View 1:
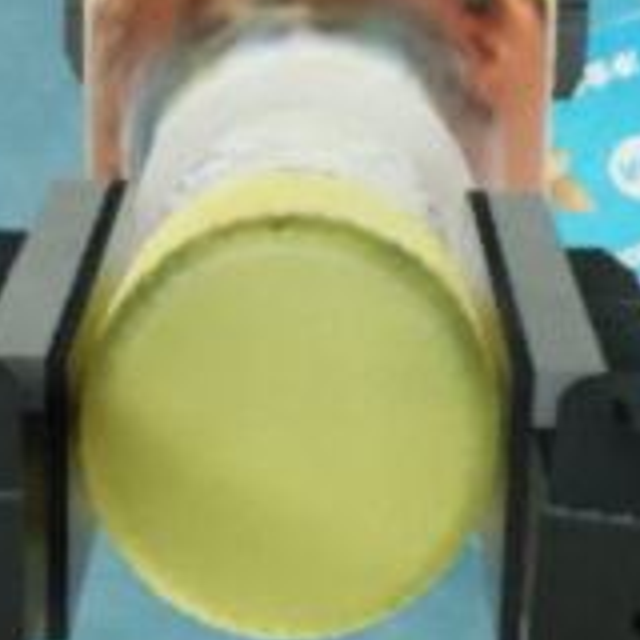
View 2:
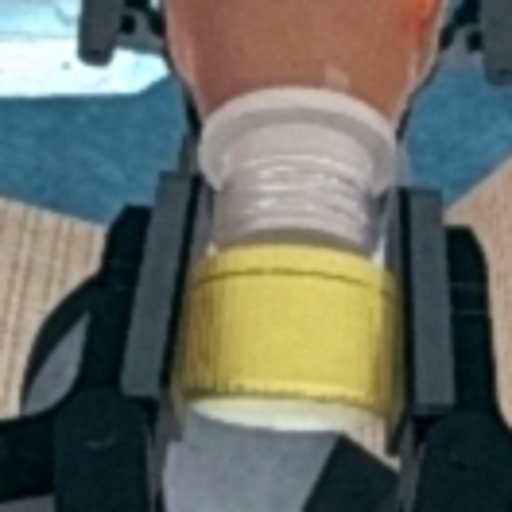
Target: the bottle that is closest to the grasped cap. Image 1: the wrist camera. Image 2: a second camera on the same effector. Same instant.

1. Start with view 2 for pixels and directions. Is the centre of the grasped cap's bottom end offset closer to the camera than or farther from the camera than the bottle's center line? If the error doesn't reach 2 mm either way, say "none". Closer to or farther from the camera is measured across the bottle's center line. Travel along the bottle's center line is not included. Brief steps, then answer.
View 2: leading end at [294, 278], bottle at [294, 265]
View 1: leading end at [293, 353], bottle at [297, 309]
Let g be the gap along the axis, d the offset away from view 2's camera, and s the offset to the right in view 2
s ≈ 0.1 mm
In view 2 it looks 1.9 mm out along the axis: 0.89 g + 0.45 d = 1.9
In view 1 it looks 3.6 mm out along the axis: 0.37 g - 0.93 d + 0.09 s = 3.6
Solving: g = 3.4 mm, d = -2.5 mm
=> closer
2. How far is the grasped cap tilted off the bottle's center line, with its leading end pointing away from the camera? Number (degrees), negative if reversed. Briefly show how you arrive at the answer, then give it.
If it were straight, the grasped cap would be seen about 64° from end-on
It's seen about 72° from end-on
Its tail end leans 72 - 64 = 8° farther from the camera, so its leading end points closer to the camera
=> -8
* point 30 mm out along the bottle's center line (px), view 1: [278, 474]
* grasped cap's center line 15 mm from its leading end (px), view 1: [290, 408]
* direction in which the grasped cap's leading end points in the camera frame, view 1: [0.01, 0.01, 1.00]
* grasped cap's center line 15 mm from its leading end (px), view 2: [288, 373]
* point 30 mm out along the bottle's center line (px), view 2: [288, 449]
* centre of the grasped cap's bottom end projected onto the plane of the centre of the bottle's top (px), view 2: [295, 258]
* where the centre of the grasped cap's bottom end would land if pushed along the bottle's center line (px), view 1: [295, 337]
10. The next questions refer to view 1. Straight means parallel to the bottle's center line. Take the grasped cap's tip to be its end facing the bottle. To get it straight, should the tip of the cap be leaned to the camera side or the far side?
Lean it 8° to the camera side.
